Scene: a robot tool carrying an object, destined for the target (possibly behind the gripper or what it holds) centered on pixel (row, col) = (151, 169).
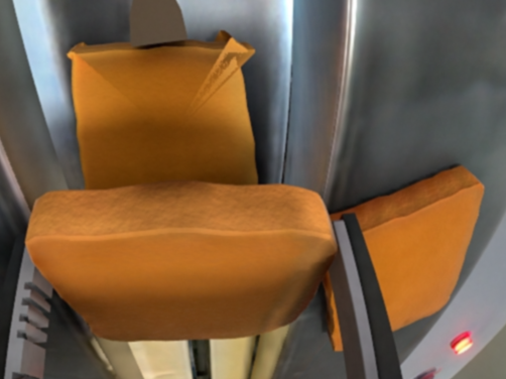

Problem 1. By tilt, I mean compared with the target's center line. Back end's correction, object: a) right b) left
a
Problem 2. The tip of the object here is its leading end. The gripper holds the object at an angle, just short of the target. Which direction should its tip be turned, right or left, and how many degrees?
Left, 4 degrees
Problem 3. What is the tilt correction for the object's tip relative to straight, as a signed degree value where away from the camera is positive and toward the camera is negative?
+16°
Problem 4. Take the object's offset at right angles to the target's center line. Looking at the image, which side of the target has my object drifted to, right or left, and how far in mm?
Right, 2.4 mm
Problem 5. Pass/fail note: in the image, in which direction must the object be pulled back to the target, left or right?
Left
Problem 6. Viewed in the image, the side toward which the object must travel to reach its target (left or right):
Left
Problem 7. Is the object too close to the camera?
No.
